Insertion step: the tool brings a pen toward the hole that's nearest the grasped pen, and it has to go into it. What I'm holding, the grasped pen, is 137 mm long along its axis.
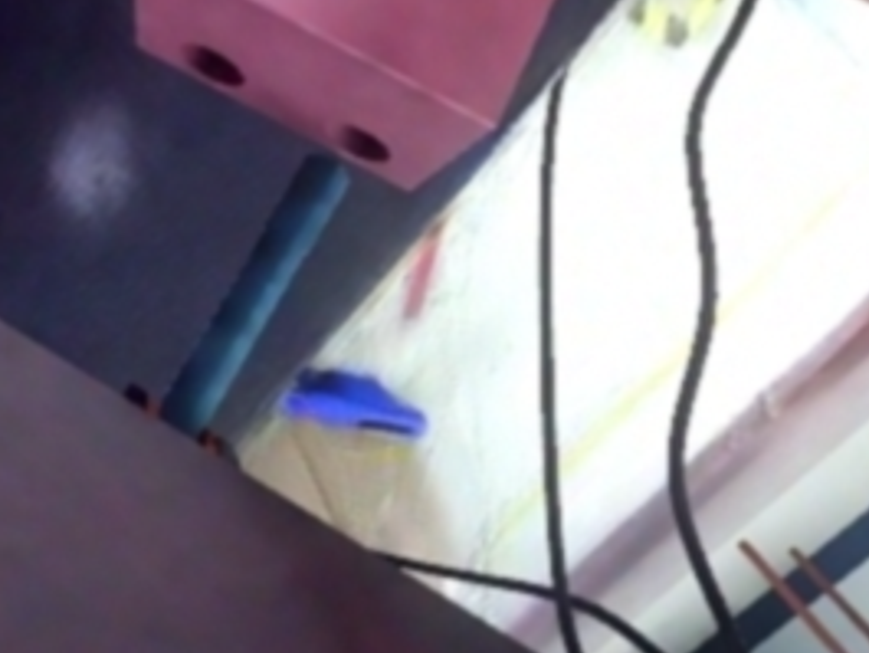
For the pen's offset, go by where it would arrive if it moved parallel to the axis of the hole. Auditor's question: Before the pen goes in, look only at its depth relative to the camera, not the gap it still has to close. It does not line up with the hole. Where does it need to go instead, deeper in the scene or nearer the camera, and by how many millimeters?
Nearer the camera, 6 mm
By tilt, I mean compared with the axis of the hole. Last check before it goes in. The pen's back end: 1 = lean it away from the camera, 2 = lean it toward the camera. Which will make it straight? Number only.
1
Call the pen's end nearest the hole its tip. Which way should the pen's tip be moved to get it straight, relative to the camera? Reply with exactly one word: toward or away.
toward
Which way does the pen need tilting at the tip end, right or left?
Left
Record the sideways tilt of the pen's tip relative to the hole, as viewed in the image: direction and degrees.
Right, 3°
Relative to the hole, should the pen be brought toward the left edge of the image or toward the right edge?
It should be brought toward the right edge.
